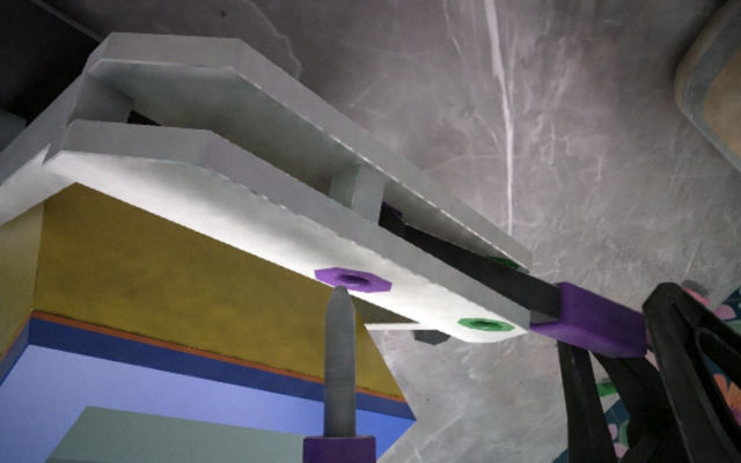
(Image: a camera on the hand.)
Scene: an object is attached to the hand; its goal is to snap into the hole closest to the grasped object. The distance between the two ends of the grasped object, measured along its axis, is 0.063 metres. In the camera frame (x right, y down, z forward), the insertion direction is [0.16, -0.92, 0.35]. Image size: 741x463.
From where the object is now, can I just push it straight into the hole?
Not yet. Swing the object's back end 10° left, pivoting on its leading end. Move the object 2.4 mm right and 8.0 mm farther from the camera. Then push it straight in.
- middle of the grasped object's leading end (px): [340, 286]
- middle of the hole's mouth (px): [353, 280]
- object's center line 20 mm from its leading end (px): [339, 390]
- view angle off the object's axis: 77°
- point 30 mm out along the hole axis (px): [327, 425]
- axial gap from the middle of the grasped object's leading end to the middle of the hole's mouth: 3.7 mm
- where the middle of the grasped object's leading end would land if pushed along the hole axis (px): [343, 268]
